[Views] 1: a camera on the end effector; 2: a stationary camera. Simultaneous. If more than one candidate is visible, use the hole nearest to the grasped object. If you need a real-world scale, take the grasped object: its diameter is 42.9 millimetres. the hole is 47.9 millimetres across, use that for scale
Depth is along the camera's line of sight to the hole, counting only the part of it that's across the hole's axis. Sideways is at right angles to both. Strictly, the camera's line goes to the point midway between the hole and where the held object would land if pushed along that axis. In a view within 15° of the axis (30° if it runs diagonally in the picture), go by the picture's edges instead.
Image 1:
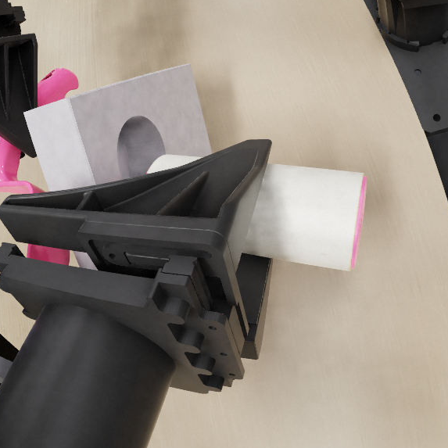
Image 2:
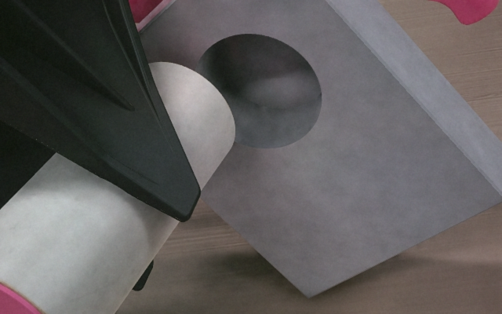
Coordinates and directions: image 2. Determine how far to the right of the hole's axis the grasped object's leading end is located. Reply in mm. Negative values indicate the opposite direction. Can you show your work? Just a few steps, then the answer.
Leading end at (181, 112), hole at (256, 94)
Gap along the axis ≈ 15.8 mm
Pushed straight in, it lands at (195, 90)
Its miss has a component of 55.8 px to the left
Scale that way ≈ 2.74 px/mm
Offset = 55.8 / 2.74 = 20.4 mm
So: -20.4

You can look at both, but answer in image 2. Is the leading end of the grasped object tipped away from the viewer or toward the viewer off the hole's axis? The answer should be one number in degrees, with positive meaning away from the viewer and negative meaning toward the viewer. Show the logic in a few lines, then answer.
Leading end at (181, 112)
50 mm back along its center line: (105, 204)
If it were straight, that would be at (128, 200)
The difference has a component of 15.9 px away from the viewer
At about 2.31 px/mm, that's 15.9 / 2.31 = 6.9 mm
Its rear end leans asin(6.9 / 50) = 8° that way, so its leading end points toward the viewer
So: -8

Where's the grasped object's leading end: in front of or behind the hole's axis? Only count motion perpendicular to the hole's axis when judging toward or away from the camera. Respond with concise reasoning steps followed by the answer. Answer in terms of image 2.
Image 2: leading end at (181, 112), hole at (256, 94)
Image 1: leading end at (162, 195), hole at (143, 157)
Let g be the gap along the axis, d the offset away from image 2's camera, and s the offset to the right in image 2
s ≈ -20.4 mm
In image 2 it looks 17.1 mm out along the axis: 0.56 g + 0.83 d + 0.06 s = 17.1
In image 1 it looks 7.0 mm out along the axis: 0.82 g + 0.33 d + 0.47 s = 7.0
Solving: g = 15.6 mm, d = 11.6 mm
So: behind

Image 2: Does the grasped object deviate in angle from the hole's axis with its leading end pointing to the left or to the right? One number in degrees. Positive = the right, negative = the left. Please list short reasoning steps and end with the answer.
Leading end at (181, 112)
50 mm back along its center line: (105, 204)
If it were straight, that would be at (128, 200)
The difference has a component of 19.6 px to the left
At about 3.33 px/mm, that's 19.6 / 3.33 = 5.9 mm
Its rear end leans asin(5.9 / 50) = 7° that way, so its leading end points to the right
So: 7
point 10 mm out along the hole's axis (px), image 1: (158, 155)
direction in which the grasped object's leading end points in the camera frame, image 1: [-0.89, -0.11, 0.44]
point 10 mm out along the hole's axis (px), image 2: (249, 108)
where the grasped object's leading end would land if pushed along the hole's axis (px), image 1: (138, 196)
